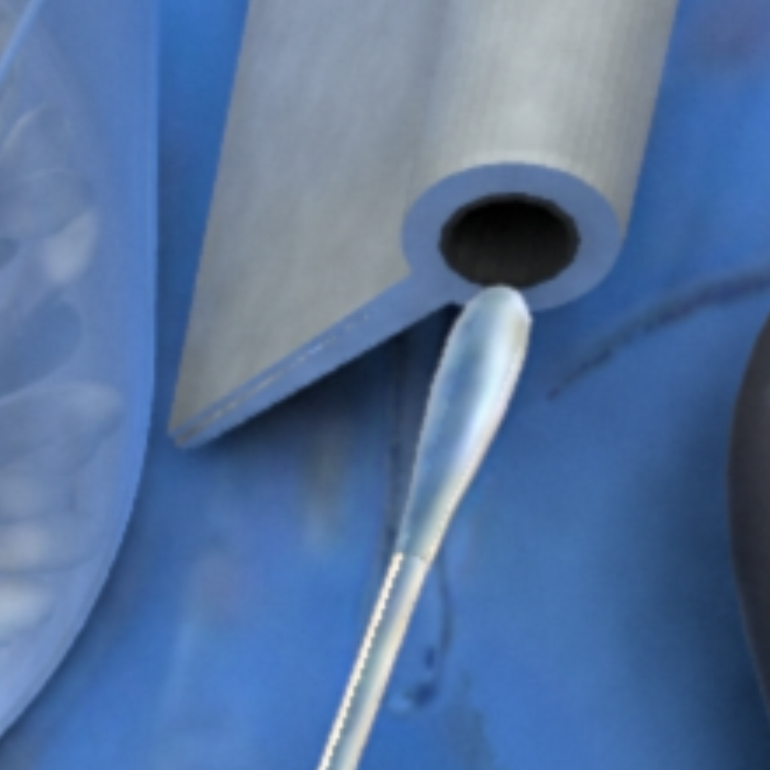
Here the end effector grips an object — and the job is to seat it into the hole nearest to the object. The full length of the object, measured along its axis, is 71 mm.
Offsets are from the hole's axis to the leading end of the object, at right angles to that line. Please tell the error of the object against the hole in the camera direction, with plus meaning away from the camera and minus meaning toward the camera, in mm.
-4.8 mm
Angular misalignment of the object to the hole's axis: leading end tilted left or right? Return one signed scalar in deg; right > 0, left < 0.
8
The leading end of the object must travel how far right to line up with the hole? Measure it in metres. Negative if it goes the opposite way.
-0.0005
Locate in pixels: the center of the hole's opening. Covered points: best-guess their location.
(508, 244)
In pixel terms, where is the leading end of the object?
(505, 295)
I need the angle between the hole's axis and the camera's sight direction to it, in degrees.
57
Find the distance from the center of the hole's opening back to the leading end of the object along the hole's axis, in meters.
0.0059
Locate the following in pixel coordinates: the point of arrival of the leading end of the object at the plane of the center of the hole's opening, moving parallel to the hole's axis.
(529, 185)
